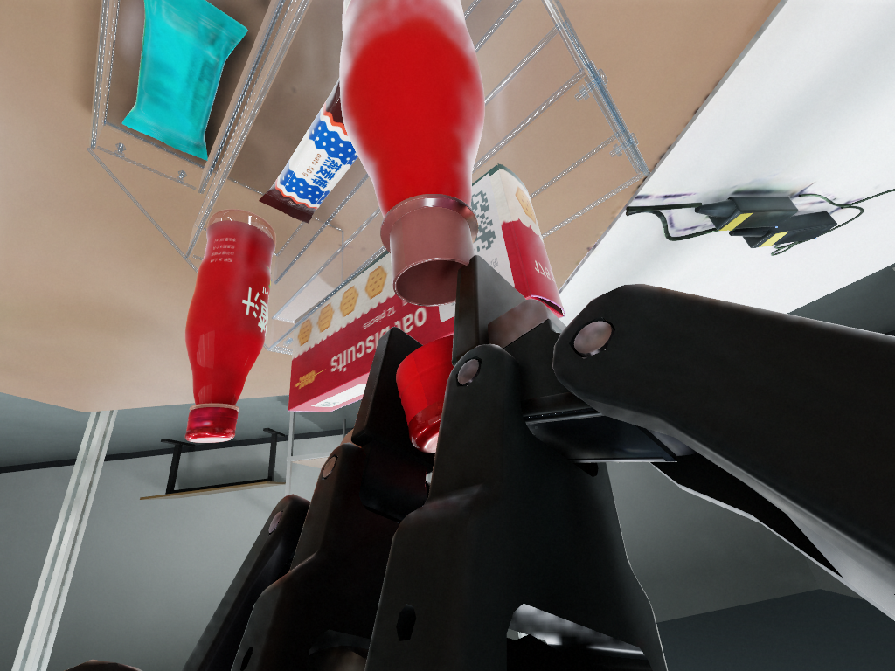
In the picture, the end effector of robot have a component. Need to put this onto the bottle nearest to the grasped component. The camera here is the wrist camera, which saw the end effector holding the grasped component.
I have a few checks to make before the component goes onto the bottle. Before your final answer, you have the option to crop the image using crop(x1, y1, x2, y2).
crop(310, 200, 540, 430)
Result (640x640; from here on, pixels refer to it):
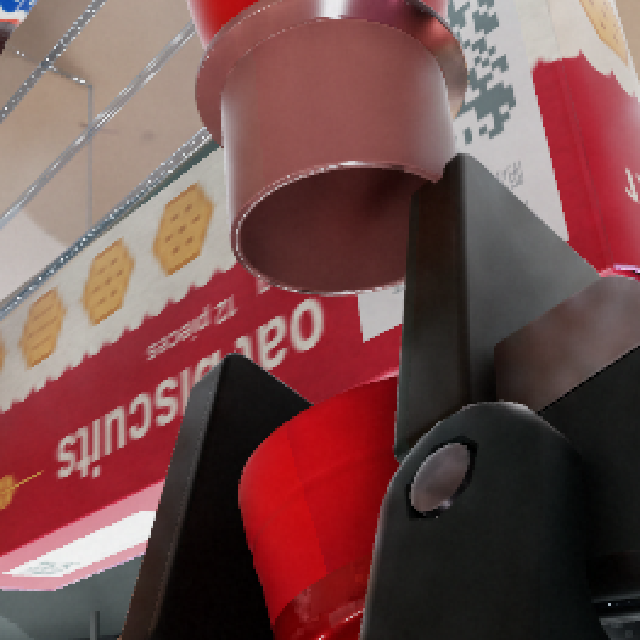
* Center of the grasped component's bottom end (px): [386, 455]
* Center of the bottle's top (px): [351, 237]
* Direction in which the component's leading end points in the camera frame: [-0.28, -0.82, 0.50]
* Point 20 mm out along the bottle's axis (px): [375, 426]
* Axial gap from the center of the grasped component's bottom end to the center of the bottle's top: 21.4 mm
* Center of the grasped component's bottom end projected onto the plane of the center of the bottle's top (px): [359, 258]
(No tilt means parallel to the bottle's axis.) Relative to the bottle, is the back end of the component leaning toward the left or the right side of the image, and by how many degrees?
Toward the right side, 9.5 degrees
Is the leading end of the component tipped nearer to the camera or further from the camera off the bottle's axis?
Further
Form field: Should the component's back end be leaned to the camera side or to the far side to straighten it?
The back end should be leaned 7.1° to the far side.
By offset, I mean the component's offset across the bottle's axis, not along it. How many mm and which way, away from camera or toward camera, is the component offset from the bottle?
4.1 mm away from the camera.
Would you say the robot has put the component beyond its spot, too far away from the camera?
Yes
